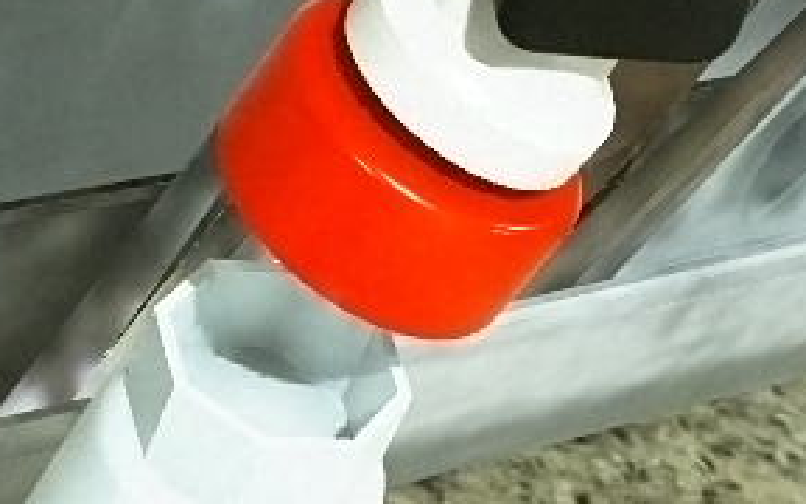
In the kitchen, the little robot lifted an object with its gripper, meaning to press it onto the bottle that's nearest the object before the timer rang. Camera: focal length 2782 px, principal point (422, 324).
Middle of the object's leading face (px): (365, 208)
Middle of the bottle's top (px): (283, 352)
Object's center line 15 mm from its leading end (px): (448, 102)
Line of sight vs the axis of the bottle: 48°
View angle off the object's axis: 57°
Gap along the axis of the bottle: 20.3 mm
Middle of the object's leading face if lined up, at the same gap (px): (348, 210)
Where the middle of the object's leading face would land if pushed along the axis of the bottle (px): (300, 350)

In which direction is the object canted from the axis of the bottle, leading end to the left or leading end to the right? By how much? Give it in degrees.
11° left

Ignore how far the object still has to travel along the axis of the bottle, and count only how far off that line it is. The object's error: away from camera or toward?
Away from the camera.

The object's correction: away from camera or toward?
Toward the camera.

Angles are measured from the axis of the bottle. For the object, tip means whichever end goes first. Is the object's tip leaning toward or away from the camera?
It's leaning toward the camera.

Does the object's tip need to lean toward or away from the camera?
It needs to lean away from the camera.

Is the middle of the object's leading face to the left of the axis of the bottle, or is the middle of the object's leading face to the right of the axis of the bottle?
Right
